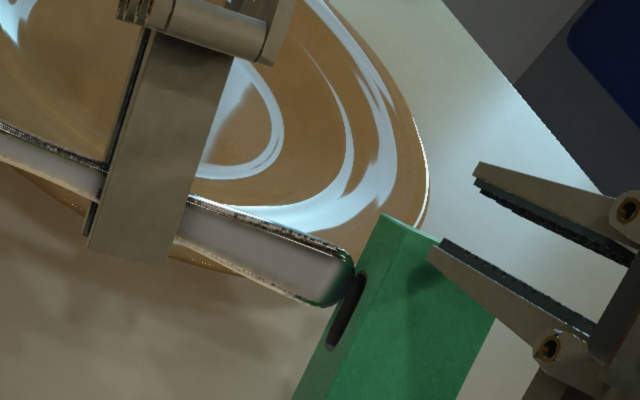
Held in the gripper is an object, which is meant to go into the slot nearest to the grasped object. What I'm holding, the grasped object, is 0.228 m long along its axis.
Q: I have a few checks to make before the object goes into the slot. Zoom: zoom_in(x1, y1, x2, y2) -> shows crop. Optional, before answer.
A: zoom_in(170, 150, 420, 400)
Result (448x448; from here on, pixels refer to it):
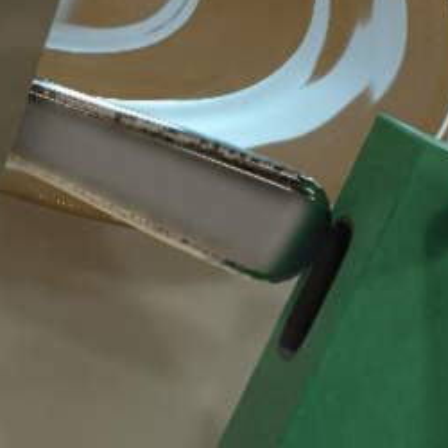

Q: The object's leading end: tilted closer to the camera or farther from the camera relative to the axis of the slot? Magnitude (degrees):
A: 0°

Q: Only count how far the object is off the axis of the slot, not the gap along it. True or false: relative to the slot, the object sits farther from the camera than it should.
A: True

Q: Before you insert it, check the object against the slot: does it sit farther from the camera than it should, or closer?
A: Farther
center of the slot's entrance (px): (316, 288)
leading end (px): (320, 245)
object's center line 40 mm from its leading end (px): (95, 150)
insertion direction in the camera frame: [0.86, 0.39, 0.34]
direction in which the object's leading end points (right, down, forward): [0.86, 0.39, 0.33]
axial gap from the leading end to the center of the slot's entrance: 1 mm
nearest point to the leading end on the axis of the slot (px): (310, 286)
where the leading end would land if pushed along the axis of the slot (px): (325, 247)
